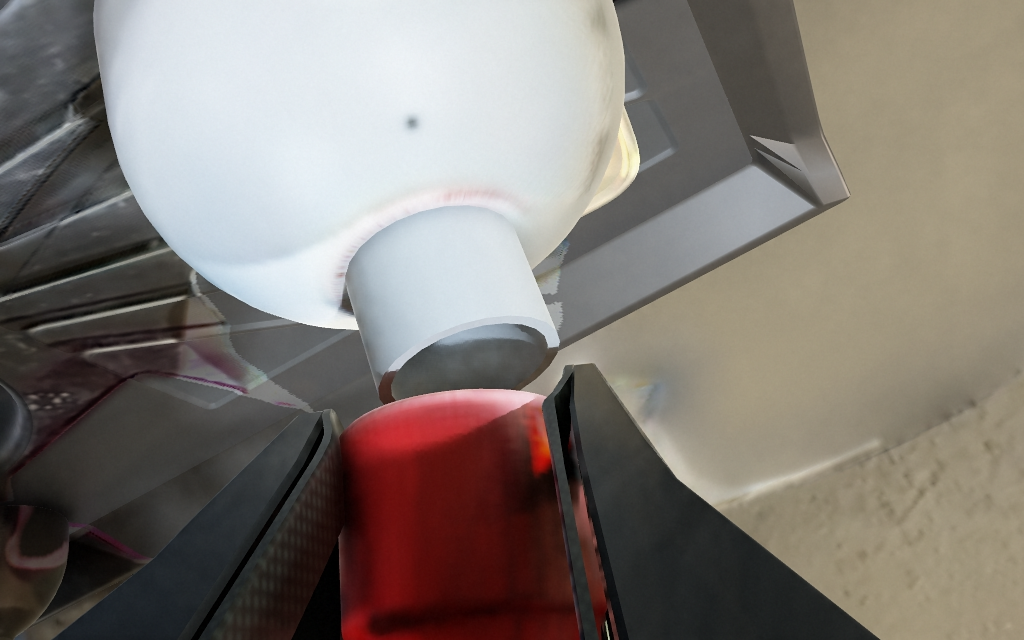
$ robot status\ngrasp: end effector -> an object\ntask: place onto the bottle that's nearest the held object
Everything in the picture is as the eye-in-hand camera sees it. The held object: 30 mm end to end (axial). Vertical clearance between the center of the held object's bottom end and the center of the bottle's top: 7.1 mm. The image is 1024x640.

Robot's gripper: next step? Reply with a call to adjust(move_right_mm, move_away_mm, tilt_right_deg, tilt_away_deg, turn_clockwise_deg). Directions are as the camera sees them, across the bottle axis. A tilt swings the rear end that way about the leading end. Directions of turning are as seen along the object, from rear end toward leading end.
adjust(3.5, 0.6, 13, -4, 0)
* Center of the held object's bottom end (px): (459, 430)
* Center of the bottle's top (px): (470, 370)
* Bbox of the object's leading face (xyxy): [335, 383, 581, 467]
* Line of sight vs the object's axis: 71°
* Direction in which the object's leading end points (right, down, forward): [-0.11, -0.90, 0.43]
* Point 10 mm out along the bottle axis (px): (496, 443)
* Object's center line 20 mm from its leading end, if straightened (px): (515, 595)
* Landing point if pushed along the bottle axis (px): (442, 377)
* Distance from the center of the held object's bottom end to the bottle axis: 4 mm
